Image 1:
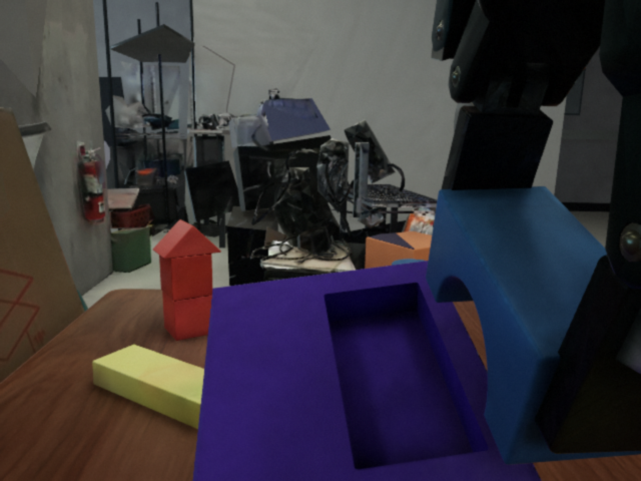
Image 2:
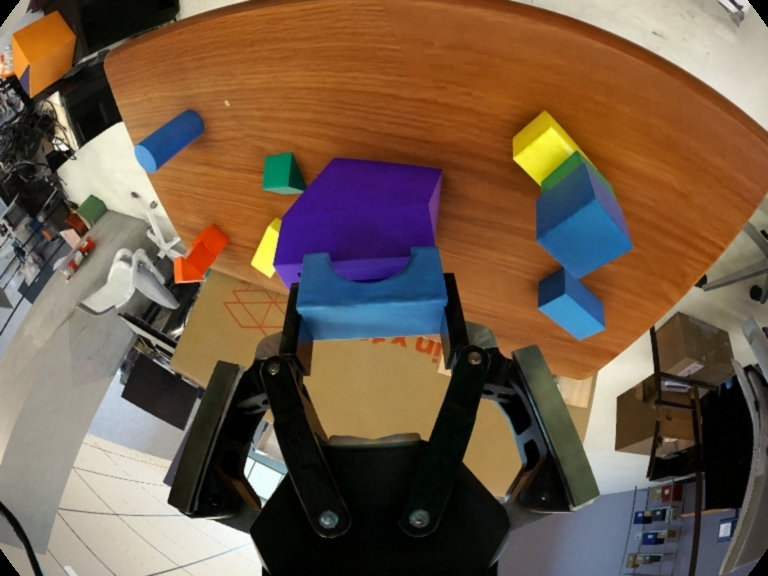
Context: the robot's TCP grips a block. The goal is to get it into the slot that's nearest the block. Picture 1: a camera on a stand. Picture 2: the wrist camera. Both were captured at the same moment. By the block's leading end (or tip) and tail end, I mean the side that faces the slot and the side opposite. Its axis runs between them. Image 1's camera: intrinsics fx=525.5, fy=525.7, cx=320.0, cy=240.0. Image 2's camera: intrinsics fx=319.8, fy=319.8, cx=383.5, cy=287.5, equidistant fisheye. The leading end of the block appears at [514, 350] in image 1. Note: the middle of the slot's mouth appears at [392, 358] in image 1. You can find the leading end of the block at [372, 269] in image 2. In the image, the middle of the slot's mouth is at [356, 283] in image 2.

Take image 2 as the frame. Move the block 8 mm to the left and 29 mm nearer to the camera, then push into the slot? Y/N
No. That move goes the wrong way. Tilt the block's tail end 5° further from the camera, pivoting on its leading end. Move the block 8 mm to the left and 29 mm further from the camera. Then push it straight in.

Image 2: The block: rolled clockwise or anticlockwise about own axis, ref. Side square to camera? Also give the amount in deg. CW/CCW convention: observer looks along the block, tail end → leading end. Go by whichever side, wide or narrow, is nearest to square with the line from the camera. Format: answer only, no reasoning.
Anticlockwise, 4°
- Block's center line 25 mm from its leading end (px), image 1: [539, 267]
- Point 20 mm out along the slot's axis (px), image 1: [391, 301]
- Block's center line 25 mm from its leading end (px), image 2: [373, 314]
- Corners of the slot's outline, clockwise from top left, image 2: [296, 272], [411, 264], [411, 293], [311, 299]
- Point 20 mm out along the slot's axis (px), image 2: [356, 315]
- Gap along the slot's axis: 10 mm
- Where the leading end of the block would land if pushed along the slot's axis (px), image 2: [372, 253]
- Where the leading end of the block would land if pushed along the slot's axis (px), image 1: [510, 377]
